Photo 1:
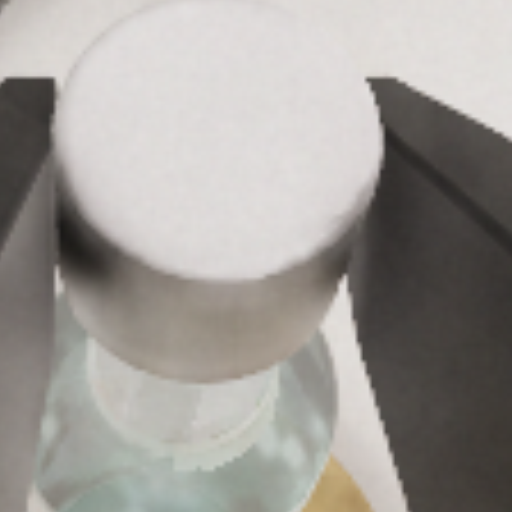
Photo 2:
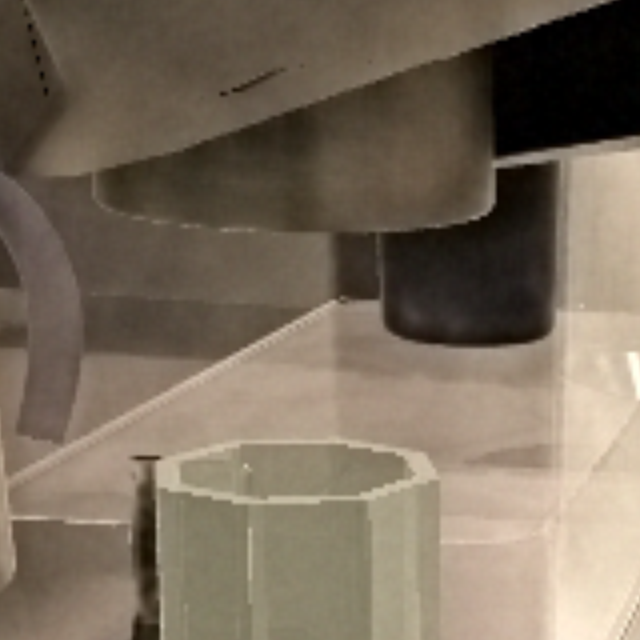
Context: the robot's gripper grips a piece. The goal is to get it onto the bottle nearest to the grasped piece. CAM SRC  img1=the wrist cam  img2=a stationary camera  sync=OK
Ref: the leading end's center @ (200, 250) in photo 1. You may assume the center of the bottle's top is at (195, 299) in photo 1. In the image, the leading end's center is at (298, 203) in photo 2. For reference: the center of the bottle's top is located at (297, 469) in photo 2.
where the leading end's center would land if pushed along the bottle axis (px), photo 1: (186, 328)
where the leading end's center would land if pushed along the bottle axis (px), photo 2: (304, 480)
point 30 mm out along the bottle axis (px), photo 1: (224, 140)

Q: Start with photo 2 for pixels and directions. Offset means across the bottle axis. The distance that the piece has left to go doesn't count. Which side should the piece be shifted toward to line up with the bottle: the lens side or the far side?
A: the far side

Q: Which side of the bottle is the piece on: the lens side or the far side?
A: the lens side
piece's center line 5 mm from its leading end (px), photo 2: (296, 119)
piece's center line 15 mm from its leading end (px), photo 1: (213, 165)

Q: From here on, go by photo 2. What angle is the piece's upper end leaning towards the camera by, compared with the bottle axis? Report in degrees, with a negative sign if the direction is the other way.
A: 1

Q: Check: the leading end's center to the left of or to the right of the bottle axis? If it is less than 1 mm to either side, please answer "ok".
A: ok
